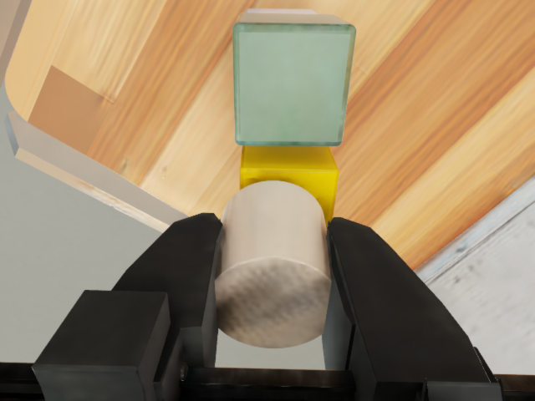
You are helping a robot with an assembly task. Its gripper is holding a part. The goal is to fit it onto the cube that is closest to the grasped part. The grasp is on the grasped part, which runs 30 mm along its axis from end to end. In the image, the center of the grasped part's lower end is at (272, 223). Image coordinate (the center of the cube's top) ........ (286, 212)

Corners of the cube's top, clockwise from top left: (238, 168), (341, 171), (328, 251), (238, 249)
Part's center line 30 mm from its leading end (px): (273, 308)
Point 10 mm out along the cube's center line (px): (288, 233)
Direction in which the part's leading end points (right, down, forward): [0.01, -0.55, 0.84]
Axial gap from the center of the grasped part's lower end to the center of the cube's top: 5.7 mm
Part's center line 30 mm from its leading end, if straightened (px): (276, 304)
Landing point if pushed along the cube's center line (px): (272, 212)

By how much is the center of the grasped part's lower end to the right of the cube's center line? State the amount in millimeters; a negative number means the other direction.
-4.2

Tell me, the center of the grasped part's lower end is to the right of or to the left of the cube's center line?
Left

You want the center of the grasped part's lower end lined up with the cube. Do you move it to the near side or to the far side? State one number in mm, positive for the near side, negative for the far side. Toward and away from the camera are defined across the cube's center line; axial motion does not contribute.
-0.4

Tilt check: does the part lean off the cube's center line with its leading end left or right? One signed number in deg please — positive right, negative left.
1.5

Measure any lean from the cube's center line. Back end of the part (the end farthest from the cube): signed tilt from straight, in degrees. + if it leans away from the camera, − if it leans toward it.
2.3°

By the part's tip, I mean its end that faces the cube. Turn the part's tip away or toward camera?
away
